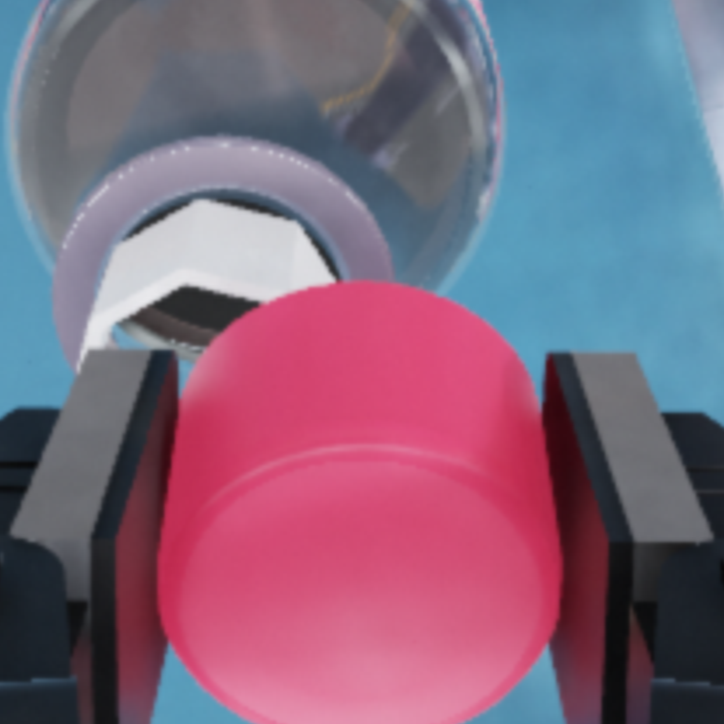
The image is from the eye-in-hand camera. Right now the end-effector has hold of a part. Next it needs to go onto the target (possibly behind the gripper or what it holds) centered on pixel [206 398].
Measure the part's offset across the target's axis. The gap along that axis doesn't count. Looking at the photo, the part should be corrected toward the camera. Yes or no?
No
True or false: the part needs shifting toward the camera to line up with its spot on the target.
False
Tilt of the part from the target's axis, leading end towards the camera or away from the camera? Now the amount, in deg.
Towards, 10 deg
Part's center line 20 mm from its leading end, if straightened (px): [356, 562]
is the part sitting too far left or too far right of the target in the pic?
too far right
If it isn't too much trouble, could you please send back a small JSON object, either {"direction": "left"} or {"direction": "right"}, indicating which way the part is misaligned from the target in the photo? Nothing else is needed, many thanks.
{"direction": "right"}
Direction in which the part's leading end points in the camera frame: [-0.03, -0.45, 0.89]
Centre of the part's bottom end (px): [359, 436]
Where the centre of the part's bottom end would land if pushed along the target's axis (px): [360, 372]
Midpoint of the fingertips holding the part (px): [361, 497]
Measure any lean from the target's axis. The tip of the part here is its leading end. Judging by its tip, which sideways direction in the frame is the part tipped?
Left
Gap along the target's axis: 12.5 mm
